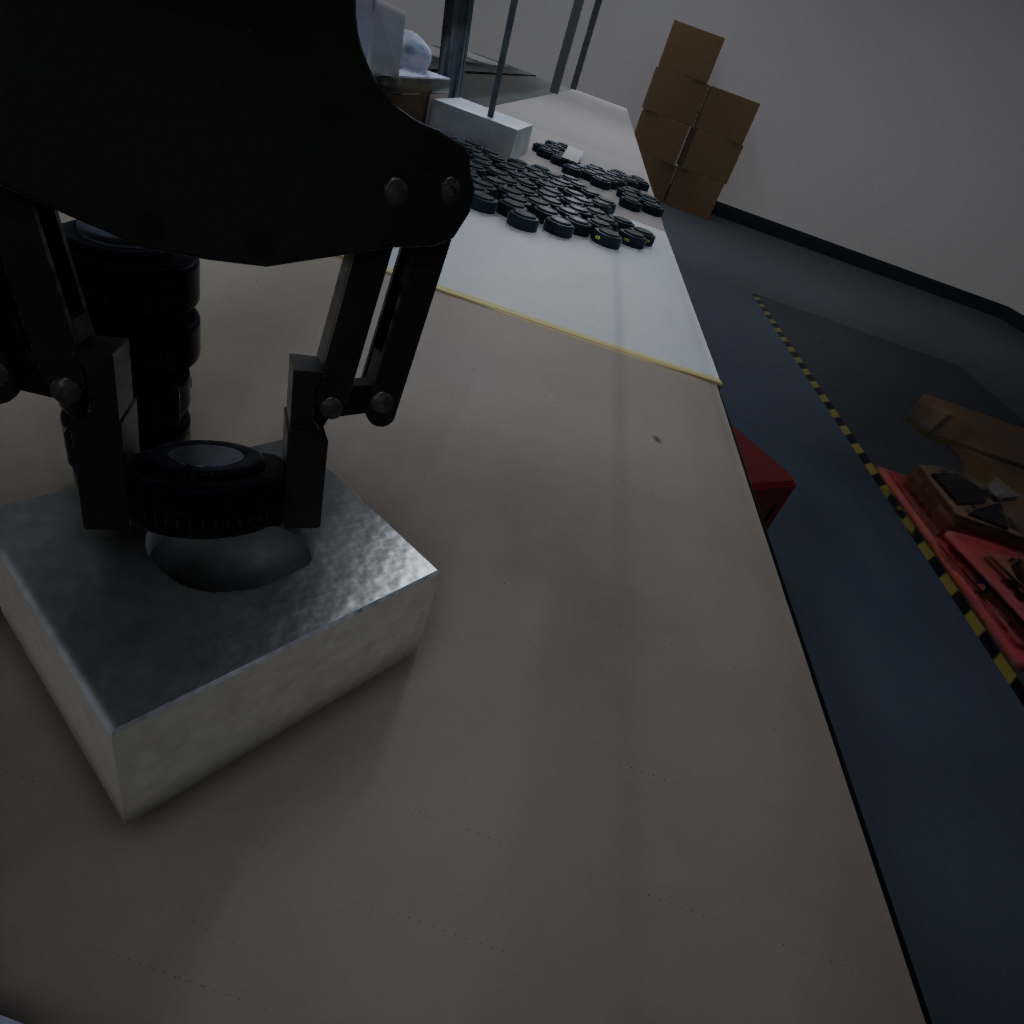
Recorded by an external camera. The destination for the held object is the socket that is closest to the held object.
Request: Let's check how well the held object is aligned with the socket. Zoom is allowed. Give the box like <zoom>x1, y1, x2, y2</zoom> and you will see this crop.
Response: <zoom>10, 300, 430, 720</zoom>
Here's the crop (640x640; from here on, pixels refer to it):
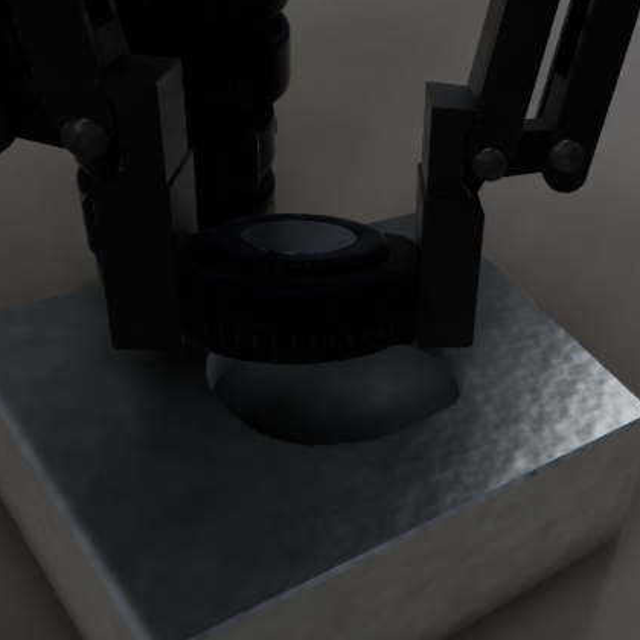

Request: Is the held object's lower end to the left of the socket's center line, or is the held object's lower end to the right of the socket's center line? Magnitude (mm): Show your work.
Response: Bottom at (308, 320), socket at (343, 362)
Gap along the axis ≈ 6.4 mm
Pushed straight in, it lands at (308, 355)
Its miss has a component of 34.7 px left
Scale that way ≈ 7.79 px/mm
Offset = 34.7 / 7.79 = 4.5 mm
Answer: 4.5 mm left

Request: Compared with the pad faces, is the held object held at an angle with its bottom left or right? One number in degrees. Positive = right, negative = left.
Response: 0

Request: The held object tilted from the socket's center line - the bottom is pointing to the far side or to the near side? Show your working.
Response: Bottom at (308, 320)
10 mm back along its center line: (308, 251)
If it were straight, that would be at (309, 262)
The difference has a component of 13.3 px to the far side
At about 4.51 px/mm, that's 13.3 / 4.51 = 2.9 mm
Its top leans asin(2.9 / 10) = 17° that way, so its bottom points to the near side
Answer: near side

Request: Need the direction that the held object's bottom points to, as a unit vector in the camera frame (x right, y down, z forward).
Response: [-0.16, 0.92, 0.36]

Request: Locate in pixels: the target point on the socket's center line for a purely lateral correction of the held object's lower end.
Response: (344, 327)

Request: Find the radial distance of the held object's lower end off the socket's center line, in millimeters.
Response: 4.7
